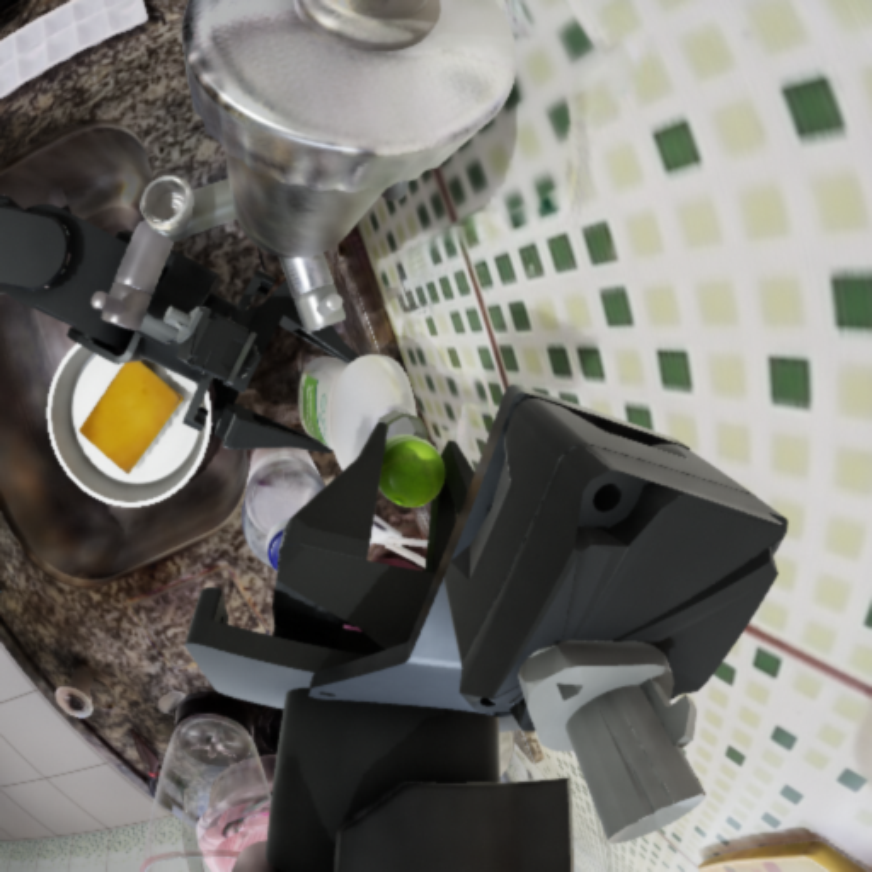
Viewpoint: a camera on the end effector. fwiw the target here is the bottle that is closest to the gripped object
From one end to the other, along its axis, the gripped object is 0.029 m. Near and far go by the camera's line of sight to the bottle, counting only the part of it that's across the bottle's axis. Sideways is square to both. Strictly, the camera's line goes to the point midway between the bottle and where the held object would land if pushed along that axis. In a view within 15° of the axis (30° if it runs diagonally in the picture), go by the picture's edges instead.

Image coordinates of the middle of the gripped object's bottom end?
[404, 465]
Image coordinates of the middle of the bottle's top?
[405, 437]
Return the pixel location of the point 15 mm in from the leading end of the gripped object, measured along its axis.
[408, 471]
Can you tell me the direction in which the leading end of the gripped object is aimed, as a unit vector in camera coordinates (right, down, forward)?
[-0.19, -0.07, 0.98]
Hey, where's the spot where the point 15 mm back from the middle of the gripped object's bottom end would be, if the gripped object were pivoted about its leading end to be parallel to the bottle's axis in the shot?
[416, 474]
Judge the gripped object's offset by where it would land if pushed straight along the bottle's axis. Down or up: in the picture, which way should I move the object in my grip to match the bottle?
up
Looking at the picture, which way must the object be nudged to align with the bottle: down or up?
Up
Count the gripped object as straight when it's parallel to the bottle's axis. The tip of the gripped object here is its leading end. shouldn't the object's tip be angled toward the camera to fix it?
yes
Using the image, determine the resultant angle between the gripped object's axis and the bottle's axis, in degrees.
14
